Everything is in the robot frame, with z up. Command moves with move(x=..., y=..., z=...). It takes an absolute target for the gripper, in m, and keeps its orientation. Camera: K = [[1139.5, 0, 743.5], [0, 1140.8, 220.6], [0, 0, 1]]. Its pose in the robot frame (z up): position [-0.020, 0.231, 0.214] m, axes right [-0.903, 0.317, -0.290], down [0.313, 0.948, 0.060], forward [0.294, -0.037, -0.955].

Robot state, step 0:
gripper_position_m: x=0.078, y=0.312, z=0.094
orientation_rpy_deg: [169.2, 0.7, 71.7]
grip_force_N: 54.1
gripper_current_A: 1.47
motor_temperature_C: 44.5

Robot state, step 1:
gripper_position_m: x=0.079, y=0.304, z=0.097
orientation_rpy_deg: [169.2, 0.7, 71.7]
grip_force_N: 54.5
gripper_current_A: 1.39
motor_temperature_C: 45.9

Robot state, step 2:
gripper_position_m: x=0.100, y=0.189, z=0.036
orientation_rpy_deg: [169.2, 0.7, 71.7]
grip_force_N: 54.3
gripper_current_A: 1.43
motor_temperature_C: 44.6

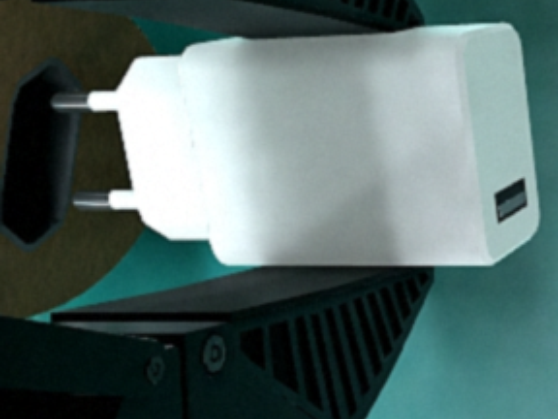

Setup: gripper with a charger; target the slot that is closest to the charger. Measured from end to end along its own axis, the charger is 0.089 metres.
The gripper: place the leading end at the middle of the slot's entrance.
move(x=0.106, y=0.188, z=0.036)
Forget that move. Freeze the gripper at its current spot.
move(x=0.100, y=0.189, z=0.036)
